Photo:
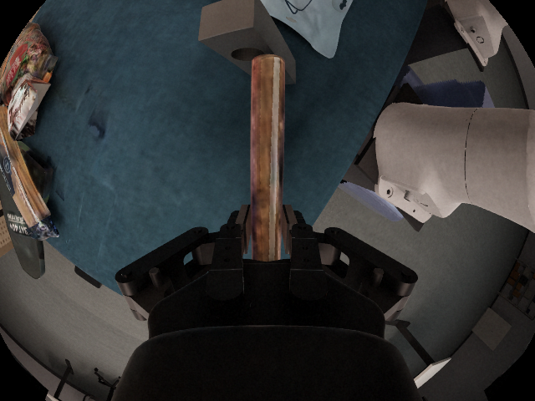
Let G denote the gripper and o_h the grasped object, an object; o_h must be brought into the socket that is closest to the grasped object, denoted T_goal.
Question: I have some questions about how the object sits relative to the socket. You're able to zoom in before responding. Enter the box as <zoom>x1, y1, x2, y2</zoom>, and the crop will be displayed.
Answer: <zoom>160, 0, 350, 190</zoom>
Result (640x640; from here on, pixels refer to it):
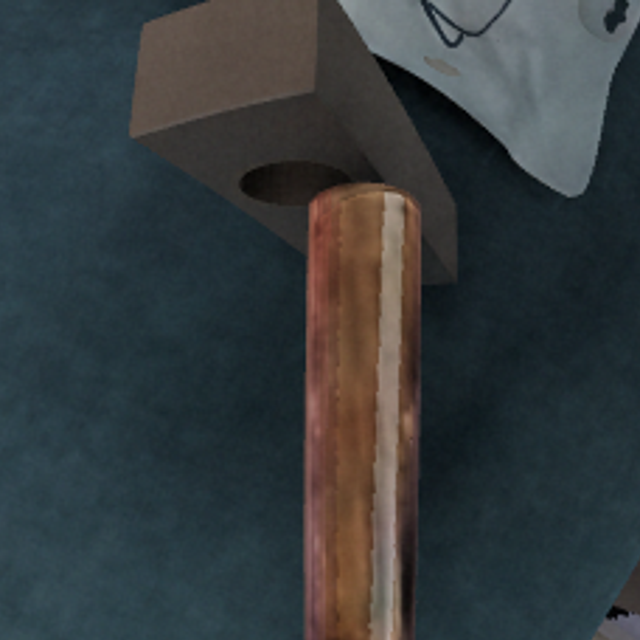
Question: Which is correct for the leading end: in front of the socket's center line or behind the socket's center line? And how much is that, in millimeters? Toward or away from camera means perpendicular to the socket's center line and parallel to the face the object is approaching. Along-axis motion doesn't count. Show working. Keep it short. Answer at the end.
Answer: Leading end at (364, 201), socket at (295, 184)
Gap along the axis ≈ 8.4 mm
Pushed straight in, it lands at (365, 168)
Its miss has a component of 16.9 px toward the viewer
Scale that way ≈ 1.78 px/mm
Offset = 16.9 / 1.78 = 9.5 mm
So: In front, 9.5 mm
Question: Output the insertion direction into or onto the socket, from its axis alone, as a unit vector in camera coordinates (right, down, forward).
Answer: [0.01, -0.96, -0.27]
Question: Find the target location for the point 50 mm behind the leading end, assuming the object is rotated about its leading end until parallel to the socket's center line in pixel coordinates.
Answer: (363, 419)
